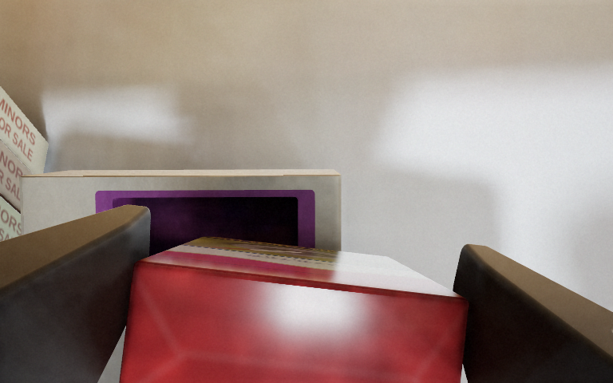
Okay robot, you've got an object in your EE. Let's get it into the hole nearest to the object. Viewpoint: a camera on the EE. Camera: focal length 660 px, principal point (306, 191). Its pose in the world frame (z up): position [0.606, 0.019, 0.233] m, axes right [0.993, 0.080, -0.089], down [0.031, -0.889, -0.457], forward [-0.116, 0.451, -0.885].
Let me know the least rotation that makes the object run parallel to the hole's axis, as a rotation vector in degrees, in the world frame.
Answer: [5, 0, -1]

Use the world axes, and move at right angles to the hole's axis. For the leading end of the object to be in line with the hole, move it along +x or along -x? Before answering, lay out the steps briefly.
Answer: Move right ≈ -26.7 mm, along [0.99, 0.09, -0.10]
Move toward the bottom of the picture ≈ -13.2 mm, along [0.02, -0.85, -0.52]
x: -26.7 × 0.99 + -13.2 × 0.02 = -26.7 mm
=> -x

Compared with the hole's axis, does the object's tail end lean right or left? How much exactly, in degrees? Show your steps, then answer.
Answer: Leading end at (292, 283)
50 mm back along its center line: (293, 311)
If it were straight, that would be at (290, 332)
The difference has a component of 3.2 px right
At about 4.57 px/mm, that's 3.2 / 4.57 = 0.7 mm
Its tail end leans asin(0.7 / 50) = 1° that way, so its leading end points left
=> 1° right

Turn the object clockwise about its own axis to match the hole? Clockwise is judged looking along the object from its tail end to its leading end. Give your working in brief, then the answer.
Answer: Across its leading end, its midline runs from (198, 273) to (386, 294)
Matched to the hole, that would run from (198, 284) to (386, 283)
So it's rolled about 7° clockwise
=> no

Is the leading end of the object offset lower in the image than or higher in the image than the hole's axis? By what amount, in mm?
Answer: 13.2 mm lower

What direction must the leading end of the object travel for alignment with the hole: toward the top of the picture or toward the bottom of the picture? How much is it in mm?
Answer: 13.2 mm up

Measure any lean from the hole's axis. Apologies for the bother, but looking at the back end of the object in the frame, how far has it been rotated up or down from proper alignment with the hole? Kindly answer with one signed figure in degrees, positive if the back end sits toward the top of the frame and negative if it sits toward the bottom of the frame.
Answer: +5°

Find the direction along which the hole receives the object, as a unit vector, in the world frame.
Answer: [-0.13, 0.51, -0.85]

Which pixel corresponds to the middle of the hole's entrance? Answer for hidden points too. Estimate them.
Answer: (205, 235)

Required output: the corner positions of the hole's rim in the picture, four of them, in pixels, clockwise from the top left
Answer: (112, 197), (297, 196), (298, 272), (114, 273)

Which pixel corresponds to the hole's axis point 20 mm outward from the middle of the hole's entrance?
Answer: (195, 245)

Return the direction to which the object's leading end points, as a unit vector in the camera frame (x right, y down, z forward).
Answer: [-0.02, 0.02, 1.00]

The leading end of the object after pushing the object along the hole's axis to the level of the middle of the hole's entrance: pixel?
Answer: (293, 277)

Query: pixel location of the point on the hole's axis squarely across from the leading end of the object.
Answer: (201, 239)
